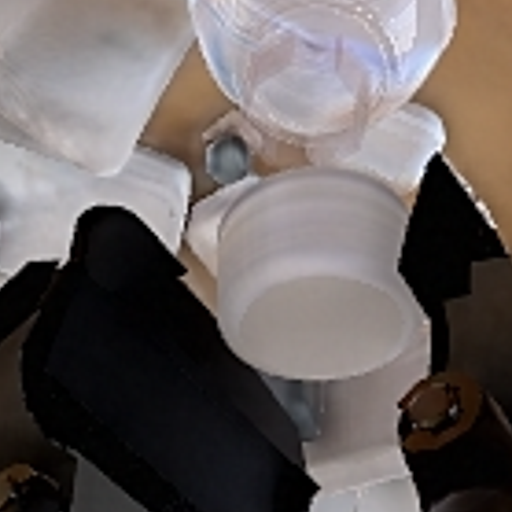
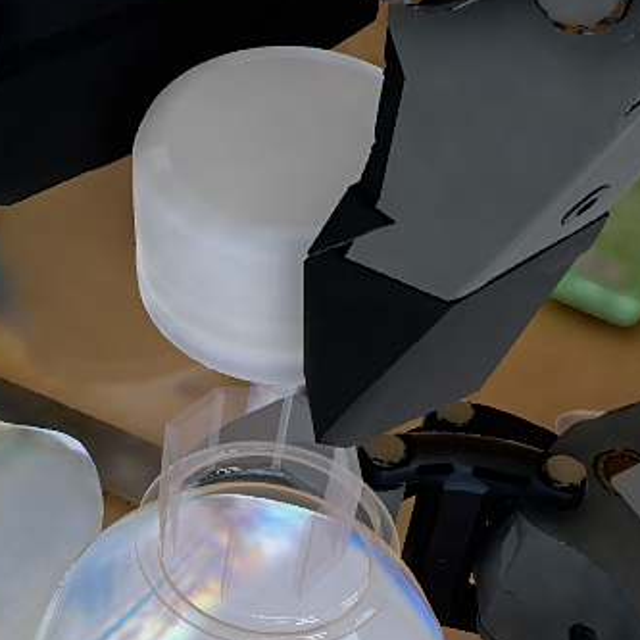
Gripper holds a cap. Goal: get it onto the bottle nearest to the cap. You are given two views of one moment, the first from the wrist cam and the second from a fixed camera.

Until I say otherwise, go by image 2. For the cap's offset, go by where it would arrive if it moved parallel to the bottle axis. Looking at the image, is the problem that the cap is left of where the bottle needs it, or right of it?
It's left of it.
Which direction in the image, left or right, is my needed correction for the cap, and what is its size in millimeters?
Right, 0.8 mm
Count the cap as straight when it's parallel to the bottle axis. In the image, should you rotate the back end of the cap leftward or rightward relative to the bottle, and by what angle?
Rightward, 5.4°
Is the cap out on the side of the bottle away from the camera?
No
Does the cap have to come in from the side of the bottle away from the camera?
No
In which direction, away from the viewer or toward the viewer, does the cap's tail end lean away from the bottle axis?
Toward
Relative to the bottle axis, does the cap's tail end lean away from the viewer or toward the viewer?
Toward
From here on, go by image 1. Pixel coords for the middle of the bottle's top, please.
x=303, y=118
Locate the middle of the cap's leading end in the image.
x=315, y=237
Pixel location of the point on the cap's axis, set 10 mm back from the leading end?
x=319, y=288
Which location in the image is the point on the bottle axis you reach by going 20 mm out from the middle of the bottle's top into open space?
x=295, y=183
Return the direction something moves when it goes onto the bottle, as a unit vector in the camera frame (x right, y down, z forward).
[0.05, -0.61, 0.79]
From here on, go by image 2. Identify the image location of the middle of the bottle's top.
x=263, y=453
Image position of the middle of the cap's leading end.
x=286, y=273
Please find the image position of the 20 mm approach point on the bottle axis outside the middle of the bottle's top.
x=285, y=325
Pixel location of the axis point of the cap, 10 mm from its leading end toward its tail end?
x=288, y=199
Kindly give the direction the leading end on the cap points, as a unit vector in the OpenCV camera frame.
[-0.04, 0.56, 0.83]
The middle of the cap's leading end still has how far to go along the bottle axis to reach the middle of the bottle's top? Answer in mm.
30.5 mm
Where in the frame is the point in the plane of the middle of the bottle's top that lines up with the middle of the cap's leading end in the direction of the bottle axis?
x=252, y=478
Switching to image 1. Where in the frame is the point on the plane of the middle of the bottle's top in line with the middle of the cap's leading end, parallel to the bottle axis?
x=323, y=130
